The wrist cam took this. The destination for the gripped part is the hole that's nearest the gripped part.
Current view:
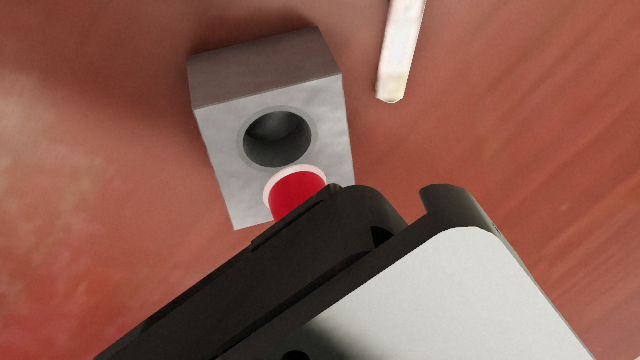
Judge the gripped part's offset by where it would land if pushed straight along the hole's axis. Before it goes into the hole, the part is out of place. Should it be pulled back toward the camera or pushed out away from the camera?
Pulled back
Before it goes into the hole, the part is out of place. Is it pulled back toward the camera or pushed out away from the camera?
Pushed out
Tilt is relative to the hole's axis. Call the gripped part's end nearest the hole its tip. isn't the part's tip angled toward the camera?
yes
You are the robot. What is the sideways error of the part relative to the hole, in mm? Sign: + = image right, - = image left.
+0.7 mm
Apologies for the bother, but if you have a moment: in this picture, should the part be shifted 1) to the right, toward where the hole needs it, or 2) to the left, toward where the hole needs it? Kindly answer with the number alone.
2
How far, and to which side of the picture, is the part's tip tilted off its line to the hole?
5° to the left
